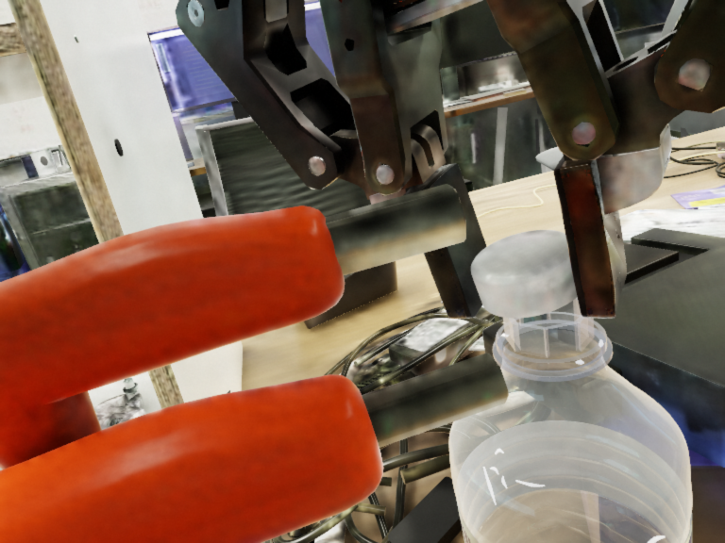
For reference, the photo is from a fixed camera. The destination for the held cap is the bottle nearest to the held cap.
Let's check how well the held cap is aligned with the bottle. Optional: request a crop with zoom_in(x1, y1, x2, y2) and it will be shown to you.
zoom_in(430, 190, 660, 420)
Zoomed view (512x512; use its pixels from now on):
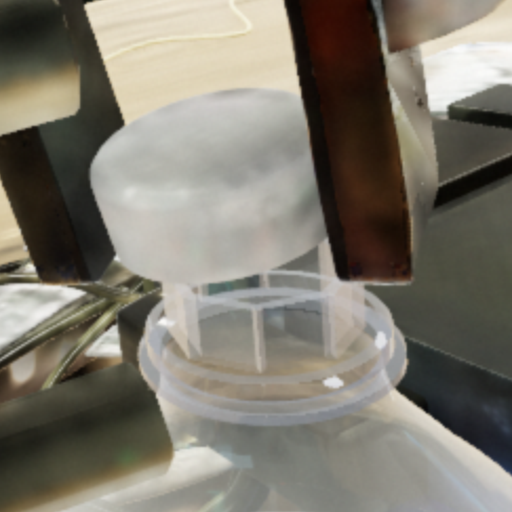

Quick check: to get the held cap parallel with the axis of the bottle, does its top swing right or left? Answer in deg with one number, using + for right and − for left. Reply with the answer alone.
8.6

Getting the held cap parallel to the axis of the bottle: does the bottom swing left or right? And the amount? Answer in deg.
8.6° left

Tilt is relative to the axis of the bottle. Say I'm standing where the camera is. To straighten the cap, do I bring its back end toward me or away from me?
Away

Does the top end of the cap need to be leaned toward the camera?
No

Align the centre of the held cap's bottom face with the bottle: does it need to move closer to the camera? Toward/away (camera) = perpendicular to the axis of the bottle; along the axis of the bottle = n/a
yes

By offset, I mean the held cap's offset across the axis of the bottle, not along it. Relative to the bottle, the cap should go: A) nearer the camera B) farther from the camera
A

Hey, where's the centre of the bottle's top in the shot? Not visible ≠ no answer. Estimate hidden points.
(258, 265)

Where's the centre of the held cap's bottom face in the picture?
(227, 219)

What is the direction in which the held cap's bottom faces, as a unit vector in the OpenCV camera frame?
[0.35, 0.87, 0.36]

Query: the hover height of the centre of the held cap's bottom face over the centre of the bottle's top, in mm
4.8

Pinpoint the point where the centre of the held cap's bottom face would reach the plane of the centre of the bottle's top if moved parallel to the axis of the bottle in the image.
(230, 256)
